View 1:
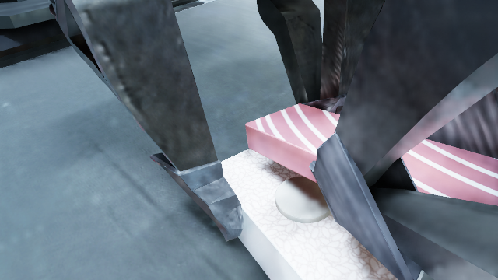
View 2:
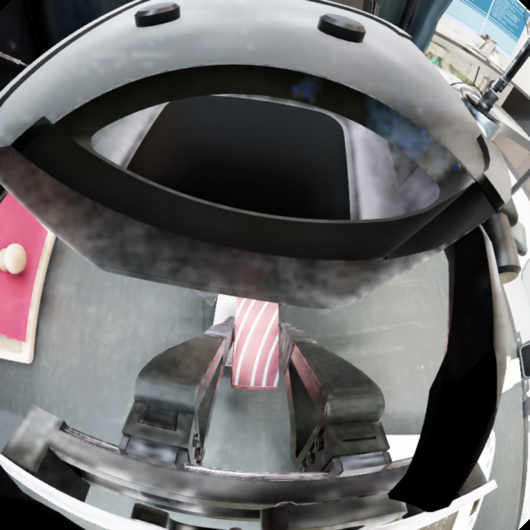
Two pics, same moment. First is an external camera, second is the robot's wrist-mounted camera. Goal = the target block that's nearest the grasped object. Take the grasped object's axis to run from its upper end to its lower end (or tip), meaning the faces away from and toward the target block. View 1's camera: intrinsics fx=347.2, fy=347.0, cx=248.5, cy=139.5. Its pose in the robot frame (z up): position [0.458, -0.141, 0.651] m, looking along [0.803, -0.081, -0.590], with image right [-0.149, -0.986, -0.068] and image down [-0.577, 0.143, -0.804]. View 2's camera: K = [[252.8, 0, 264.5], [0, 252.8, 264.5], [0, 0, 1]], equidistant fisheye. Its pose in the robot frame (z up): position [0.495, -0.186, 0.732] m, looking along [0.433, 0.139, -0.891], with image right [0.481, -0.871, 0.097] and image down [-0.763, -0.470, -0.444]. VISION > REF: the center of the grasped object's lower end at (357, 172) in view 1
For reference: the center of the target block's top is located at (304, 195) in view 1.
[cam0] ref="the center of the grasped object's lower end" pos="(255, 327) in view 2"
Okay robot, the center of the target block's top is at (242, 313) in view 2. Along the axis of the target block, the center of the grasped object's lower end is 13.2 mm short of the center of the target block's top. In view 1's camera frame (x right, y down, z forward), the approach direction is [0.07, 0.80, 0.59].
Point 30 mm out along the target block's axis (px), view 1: (307, 116)
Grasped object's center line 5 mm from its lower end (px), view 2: (256, 324)
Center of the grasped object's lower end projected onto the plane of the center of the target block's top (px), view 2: (254, 332)
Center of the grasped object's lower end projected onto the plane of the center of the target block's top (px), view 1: (352, 204)
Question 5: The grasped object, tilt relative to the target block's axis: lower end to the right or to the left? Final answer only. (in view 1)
Right
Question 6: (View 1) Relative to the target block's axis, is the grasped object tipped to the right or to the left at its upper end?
Left
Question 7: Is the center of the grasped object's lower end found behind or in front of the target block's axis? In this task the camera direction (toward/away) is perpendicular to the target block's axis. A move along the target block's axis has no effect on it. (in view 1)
In front
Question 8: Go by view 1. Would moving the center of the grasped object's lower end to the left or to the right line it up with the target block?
Left
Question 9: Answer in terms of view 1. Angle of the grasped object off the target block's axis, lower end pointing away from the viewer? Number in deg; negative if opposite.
-11
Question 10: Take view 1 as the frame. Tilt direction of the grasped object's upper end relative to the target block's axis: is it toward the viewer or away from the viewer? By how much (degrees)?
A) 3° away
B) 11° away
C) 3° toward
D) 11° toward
B
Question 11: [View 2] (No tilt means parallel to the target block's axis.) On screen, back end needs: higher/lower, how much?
Lower, 12°
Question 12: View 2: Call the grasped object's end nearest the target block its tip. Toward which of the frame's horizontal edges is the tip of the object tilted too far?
Toward the bottom edge
